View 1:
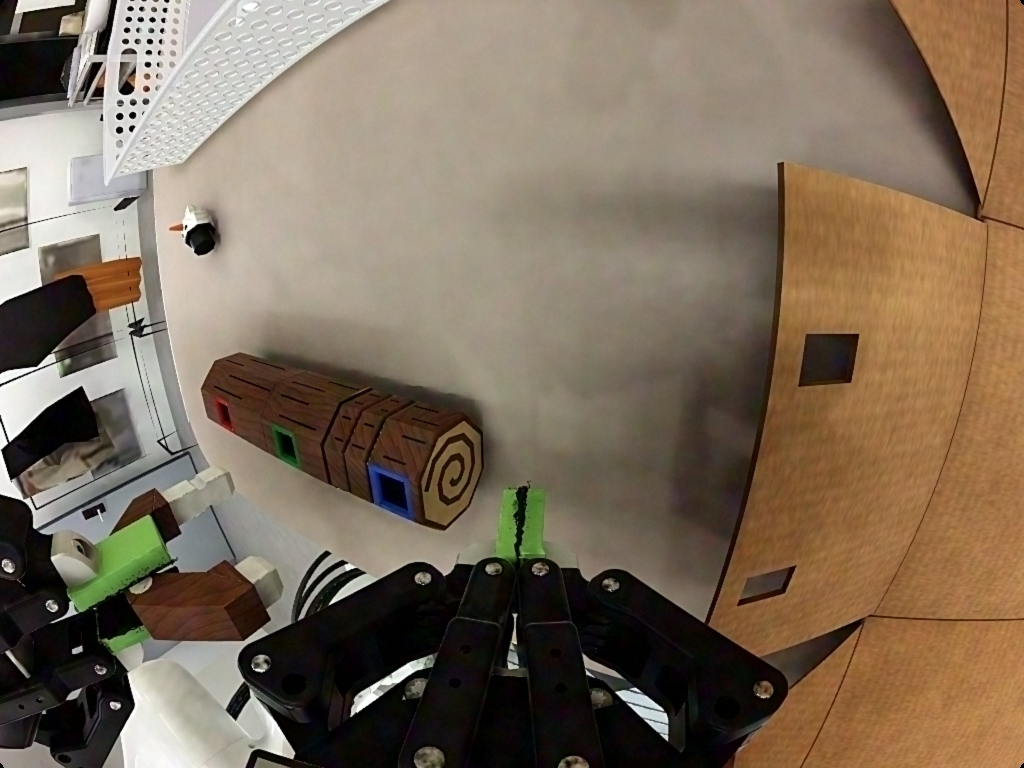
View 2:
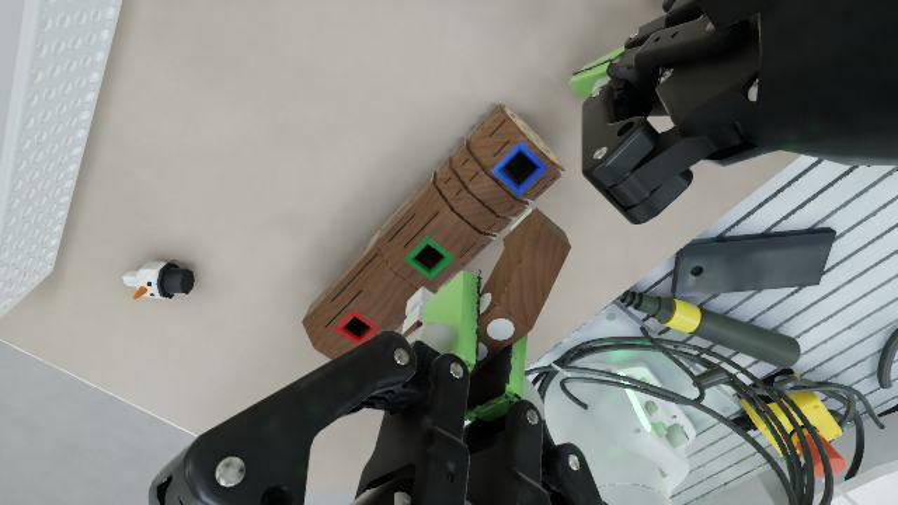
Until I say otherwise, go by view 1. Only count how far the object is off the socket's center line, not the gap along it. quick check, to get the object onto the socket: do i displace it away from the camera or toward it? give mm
toward the camera, 2 mm
